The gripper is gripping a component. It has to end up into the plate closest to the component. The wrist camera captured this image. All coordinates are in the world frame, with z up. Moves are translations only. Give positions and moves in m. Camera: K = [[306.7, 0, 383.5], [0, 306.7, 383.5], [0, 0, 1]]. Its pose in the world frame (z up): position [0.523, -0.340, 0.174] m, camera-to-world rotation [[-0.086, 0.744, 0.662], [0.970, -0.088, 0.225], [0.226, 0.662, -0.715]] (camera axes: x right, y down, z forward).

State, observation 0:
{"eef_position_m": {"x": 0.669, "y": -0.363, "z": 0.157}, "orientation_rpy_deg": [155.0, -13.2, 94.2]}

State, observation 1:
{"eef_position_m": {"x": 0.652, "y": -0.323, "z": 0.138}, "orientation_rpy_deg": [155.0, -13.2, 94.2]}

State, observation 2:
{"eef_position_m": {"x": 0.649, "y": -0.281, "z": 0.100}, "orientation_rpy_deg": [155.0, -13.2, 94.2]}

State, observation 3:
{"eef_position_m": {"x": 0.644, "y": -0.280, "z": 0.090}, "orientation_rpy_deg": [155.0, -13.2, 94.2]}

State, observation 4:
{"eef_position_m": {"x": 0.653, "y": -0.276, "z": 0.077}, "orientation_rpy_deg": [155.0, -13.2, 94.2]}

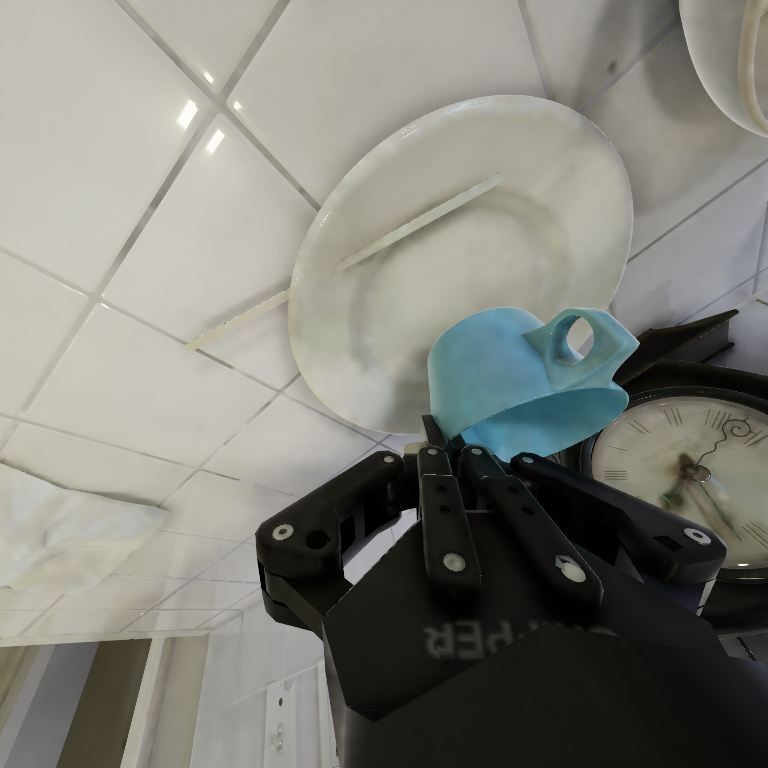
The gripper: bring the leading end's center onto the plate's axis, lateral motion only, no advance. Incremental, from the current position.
{"x": -0.010, "y": -0.010, "z": 0.000}
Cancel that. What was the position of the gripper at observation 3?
{"x": 0.644, "y": -0.280, "z": 0.090}
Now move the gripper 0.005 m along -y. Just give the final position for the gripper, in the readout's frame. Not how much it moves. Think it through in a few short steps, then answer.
Now at {"x": 0.653, "y": -0.276, "z": 0.077}
Move by {"x": 0.000, "y": -0.005, "z": 0.000}
x: 0.653 + 0.000 = 0.653
y: -0.276 - 0.005 = -0.281
z: 0.077 + 0.000 = 0.077
Final answer: {"x": 0.653, "y": -0.281, "z": 0.077}
